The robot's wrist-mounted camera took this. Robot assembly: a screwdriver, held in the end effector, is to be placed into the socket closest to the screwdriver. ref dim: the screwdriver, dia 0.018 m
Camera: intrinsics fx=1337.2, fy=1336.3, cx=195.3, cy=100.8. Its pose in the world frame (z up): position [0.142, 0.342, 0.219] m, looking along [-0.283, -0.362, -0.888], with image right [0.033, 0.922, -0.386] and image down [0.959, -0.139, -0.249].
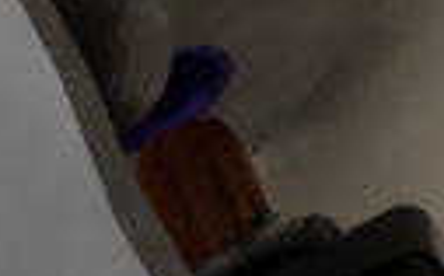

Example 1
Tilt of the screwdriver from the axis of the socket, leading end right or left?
right

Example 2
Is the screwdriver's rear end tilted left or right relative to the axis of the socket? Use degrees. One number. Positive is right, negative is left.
-7

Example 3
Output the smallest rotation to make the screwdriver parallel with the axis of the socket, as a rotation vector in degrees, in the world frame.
[-1, 1, 7]

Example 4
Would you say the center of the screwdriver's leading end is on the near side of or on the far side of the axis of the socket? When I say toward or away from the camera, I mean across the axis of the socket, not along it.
far side

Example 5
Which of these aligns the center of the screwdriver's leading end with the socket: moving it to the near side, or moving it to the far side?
near side

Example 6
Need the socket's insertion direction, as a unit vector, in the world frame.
[-0.88, -0.48, 0.00]

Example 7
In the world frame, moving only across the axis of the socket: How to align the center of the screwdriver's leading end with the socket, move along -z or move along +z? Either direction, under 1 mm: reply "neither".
+z

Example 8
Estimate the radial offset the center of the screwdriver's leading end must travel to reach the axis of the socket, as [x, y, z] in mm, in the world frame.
[-0.1, 0.2, 4.4]

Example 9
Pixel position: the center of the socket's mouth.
(153, 104)

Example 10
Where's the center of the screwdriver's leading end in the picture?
(182, 143)

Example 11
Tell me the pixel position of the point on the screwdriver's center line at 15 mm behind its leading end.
(219, 230)

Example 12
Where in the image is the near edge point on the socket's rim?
(134, 72)

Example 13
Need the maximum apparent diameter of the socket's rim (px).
156 px

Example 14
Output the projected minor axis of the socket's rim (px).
67 px

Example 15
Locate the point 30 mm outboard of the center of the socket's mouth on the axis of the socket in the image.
(251, 269)

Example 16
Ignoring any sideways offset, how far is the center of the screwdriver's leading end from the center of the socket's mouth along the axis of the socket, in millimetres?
6.2 mm

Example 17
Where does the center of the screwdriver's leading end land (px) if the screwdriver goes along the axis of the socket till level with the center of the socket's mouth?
(163, 112)
